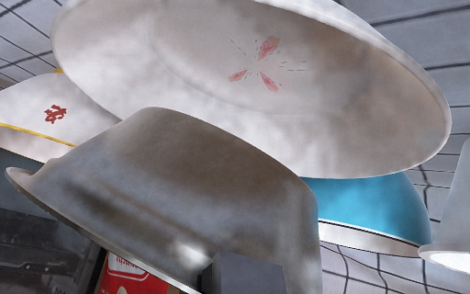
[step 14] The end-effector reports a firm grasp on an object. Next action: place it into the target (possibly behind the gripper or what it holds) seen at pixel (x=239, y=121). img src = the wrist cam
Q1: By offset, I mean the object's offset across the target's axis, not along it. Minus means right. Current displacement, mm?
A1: 0.8 mm
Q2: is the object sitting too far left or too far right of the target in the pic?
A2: too far left
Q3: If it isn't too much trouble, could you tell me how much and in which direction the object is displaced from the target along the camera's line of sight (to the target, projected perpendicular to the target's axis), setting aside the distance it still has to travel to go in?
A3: 9.1 mm away from the camera
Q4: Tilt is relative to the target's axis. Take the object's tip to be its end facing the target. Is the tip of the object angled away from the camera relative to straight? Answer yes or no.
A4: no
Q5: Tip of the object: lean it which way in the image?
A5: Left
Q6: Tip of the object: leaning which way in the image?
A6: Right
